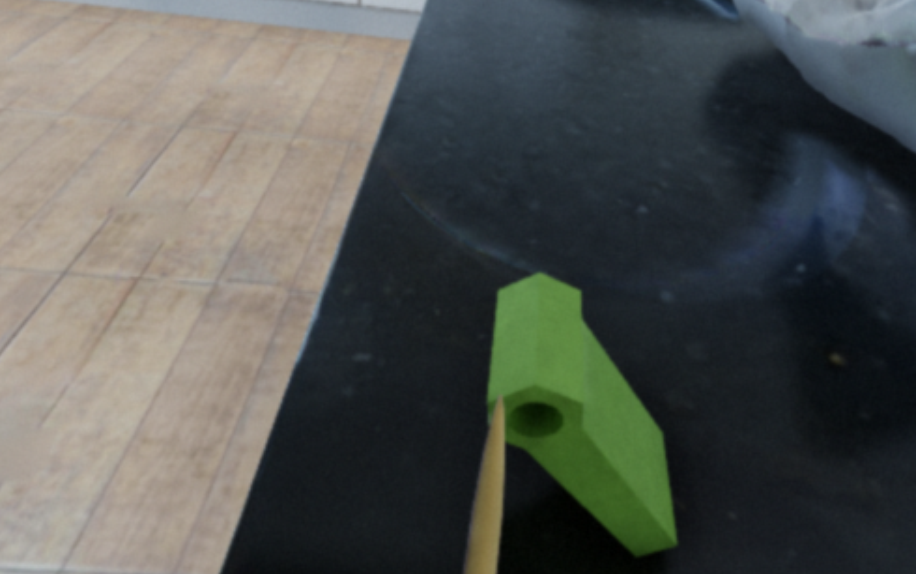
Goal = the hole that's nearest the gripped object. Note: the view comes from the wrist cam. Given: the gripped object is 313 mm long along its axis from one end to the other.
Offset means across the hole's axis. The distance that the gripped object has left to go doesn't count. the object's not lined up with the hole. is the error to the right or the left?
to the left

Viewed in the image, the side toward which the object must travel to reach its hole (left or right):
Right

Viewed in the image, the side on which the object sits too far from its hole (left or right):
Left

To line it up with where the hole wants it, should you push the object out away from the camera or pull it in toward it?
Push out

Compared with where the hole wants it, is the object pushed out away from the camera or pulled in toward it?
Pulled in

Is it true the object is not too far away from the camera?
Yes

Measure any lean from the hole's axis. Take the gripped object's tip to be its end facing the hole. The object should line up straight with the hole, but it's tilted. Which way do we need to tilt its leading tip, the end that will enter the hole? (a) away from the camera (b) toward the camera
b

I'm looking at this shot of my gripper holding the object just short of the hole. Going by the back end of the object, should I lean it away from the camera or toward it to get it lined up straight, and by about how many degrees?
Away from the camera, 6°
